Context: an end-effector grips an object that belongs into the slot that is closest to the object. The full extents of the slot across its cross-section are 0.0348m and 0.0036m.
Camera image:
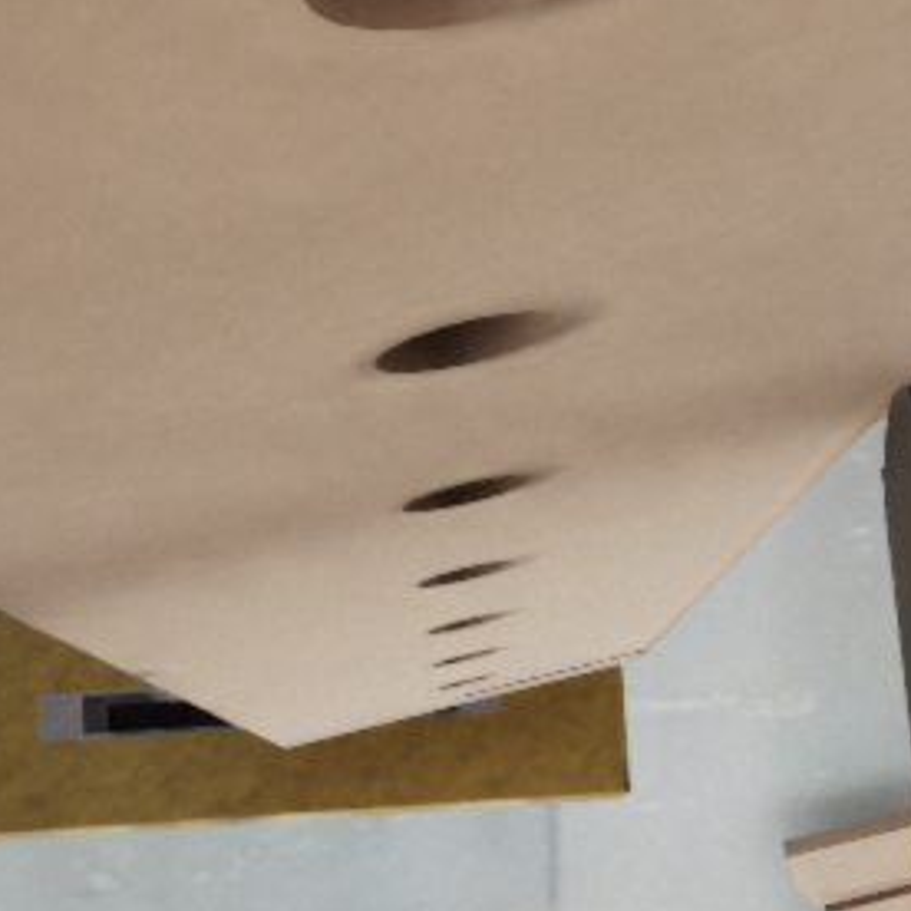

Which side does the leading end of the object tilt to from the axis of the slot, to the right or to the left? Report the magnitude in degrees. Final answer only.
1 deg left

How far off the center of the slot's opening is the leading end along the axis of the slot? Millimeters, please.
Can't tell exactly when looking along the axis: roughly 0 to 16 mm. A side view would help.

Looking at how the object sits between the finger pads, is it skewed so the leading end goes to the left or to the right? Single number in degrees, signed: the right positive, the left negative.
-1

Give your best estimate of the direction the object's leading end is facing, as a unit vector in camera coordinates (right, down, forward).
[-0.07, 0.14, 0.99]

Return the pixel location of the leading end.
x=460, y=687

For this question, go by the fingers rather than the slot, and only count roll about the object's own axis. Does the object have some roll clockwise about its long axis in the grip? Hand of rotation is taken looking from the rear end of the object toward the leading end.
No

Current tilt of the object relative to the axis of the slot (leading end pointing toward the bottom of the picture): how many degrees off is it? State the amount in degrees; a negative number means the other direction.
0

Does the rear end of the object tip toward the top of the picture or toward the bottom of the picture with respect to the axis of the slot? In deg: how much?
0 deg

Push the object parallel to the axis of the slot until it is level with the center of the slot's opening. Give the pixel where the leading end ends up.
x=460, y=688

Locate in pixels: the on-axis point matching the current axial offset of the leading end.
x=270, y=702

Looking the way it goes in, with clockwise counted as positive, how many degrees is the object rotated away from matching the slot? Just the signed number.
-11

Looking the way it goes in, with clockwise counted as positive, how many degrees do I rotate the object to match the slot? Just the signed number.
+11

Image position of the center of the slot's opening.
x=270, y=703

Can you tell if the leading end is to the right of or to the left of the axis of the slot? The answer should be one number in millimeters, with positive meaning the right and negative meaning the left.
17.7

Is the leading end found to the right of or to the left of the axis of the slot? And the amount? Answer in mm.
17.7 mm right

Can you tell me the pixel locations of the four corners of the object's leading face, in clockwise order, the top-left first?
x=277, y=716, x=633, y=628, x=640, y=658, x=284, y=748

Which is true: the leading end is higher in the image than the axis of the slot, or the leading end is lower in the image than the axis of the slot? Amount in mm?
1.5 mm higher

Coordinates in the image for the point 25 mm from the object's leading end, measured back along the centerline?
x=459, y=666

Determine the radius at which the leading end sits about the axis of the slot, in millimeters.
17.8
